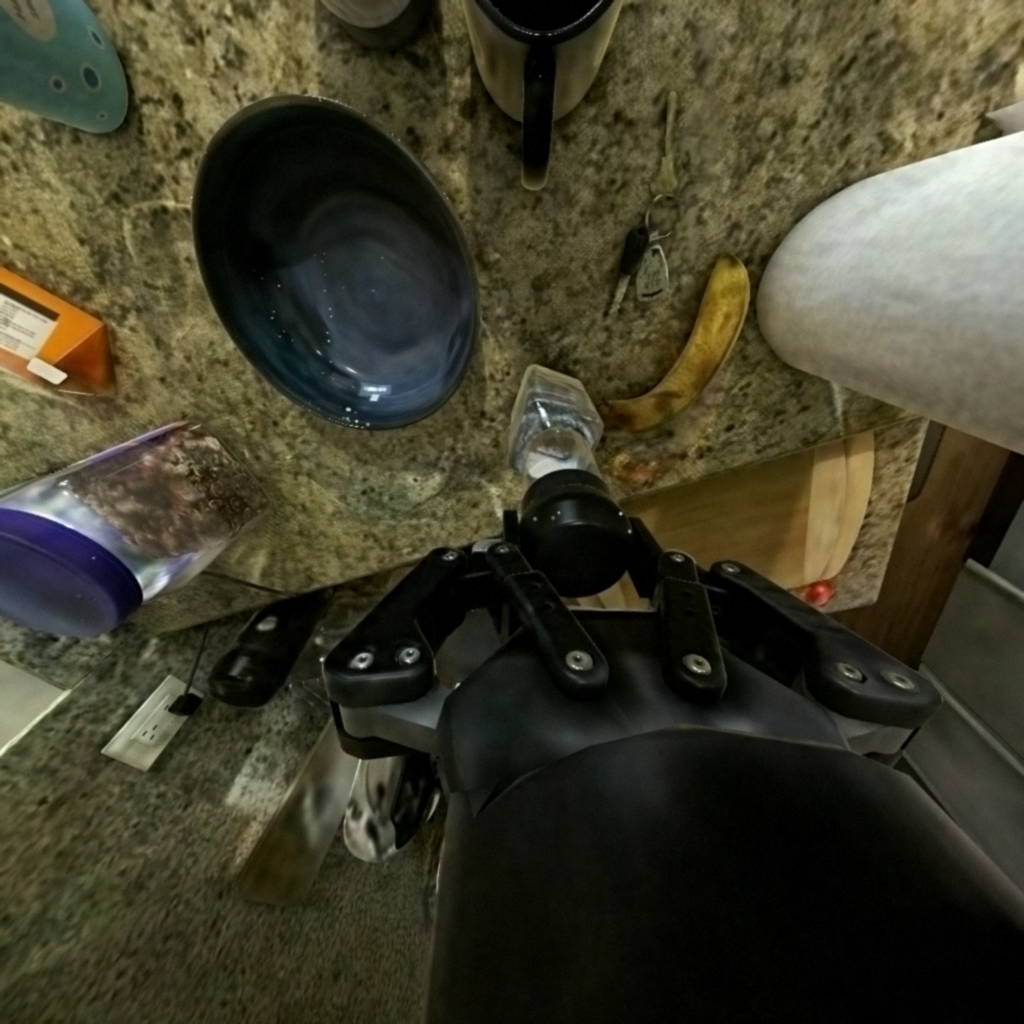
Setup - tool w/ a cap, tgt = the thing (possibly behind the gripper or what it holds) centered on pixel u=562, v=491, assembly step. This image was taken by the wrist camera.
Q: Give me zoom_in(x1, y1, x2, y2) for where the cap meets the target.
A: zoom_in(470, 410, 670, 610)
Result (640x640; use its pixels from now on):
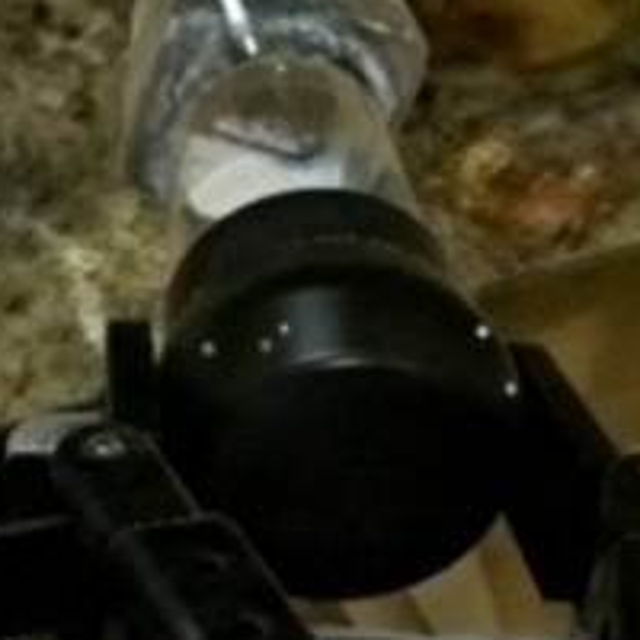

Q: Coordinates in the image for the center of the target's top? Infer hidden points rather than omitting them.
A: (296, 262)

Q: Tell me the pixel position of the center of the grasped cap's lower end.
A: (308, 316)

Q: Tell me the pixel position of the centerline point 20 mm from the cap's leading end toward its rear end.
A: (323, 392)

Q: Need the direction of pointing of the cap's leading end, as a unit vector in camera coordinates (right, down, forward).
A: [0.02, -0.58, 0.82]

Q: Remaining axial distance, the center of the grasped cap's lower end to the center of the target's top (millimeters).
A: 12.5 mm

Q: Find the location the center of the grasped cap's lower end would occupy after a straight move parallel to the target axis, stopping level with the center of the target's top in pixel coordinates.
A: (301, 276)

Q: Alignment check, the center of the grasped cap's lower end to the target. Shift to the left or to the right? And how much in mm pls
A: 0.5 mm left

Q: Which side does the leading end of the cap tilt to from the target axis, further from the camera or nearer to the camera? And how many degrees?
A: 1° nearer

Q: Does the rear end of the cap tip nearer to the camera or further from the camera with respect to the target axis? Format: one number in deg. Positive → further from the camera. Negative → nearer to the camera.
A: 1
